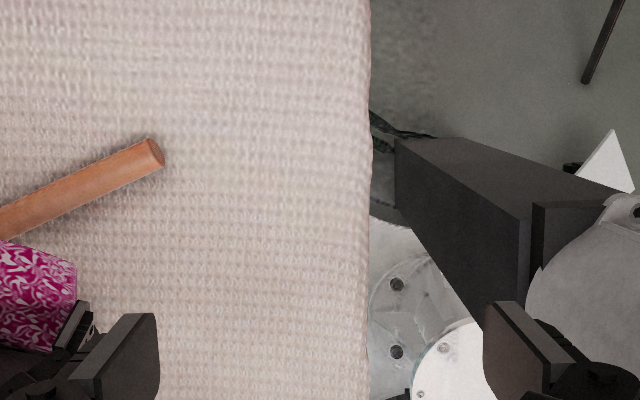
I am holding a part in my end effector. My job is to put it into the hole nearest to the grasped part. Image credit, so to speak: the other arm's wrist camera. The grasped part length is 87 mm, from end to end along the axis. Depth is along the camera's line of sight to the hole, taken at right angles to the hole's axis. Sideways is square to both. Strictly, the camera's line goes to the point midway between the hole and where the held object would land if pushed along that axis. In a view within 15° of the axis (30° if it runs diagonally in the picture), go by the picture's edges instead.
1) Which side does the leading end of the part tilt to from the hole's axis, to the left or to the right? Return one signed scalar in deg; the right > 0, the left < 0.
7
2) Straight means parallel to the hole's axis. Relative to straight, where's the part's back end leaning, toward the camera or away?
It's leaning toward the camera.
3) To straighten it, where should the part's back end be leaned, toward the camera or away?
It should be leaned away from the camera.
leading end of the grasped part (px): [33, 351]
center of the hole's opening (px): [33, 353]
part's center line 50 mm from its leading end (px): [32, 295]
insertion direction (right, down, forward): [-0.25, 0.95, 0.19]
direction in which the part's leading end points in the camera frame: [-0.23, 0.84, 0.49]
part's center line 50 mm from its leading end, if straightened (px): [44, 283]
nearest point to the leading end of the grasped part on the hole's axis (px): [33, 350]
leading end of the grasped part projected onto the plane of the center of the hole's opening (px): [33, 353]
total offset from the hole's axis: 0.7 mm
